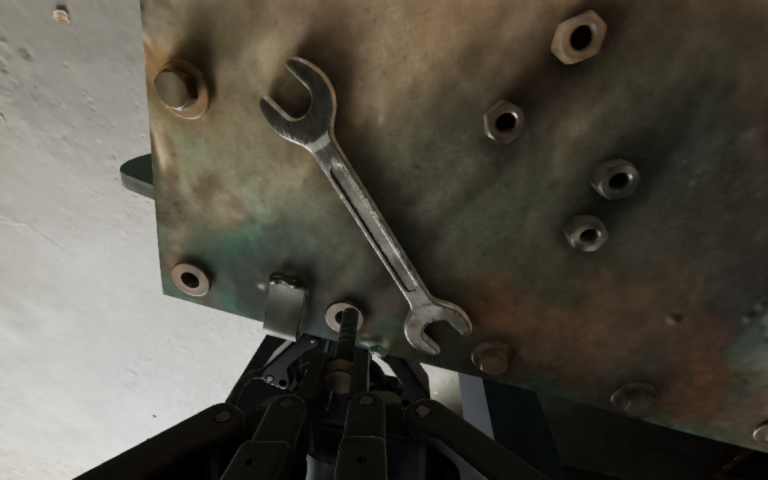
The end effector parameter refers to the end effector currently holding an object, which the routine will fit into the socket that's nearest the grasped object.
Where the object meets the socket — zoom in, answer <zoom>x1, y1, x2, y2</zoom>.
<zoom>310, 260, 410, 360</zoom>
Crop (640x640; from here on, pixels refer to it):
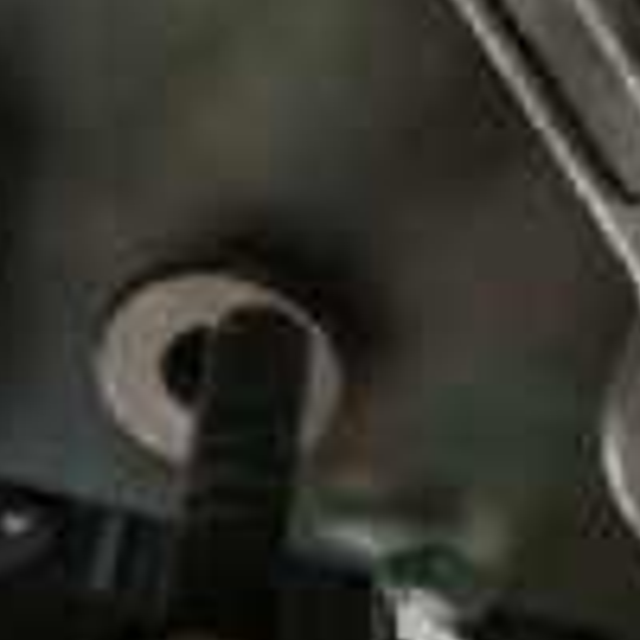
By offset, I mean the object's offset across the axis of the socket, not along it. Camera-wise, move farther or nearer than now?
Farther
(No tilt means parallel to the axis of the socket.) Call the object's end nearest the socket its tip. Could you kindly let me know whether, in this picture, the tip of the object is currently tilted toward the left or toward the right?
The tip is tilted toward the left.
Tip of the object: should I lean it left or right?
Right.
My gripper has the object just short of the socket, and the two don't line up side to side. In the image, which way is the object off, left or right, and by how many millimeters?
Right, 3 mm
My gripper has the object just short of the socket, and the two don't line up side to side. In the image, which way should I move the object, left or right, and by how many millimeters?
Left, 3 mm
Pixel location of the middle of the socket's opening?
x=220, y=374
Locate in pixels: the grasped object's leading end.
x=262, y=339
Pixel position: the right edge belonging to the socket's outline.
x=279, y=392
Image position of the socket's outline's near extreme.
x=235, y=328
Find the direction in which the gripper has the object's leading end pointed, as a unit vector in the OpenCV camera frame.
[0.02, -0.46, 0.89]
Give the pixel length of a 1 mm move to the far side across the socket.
8.5
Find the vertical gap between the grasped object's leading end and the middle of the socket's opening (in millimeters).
3
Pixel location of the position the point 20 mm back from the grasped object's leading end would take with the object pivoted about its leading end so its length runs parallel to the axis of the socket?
x=212, y=498
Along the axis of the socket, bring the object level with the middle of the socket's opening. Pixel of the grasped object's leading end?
x=268, y=320
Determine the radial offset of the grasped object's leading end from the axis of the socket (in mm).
8
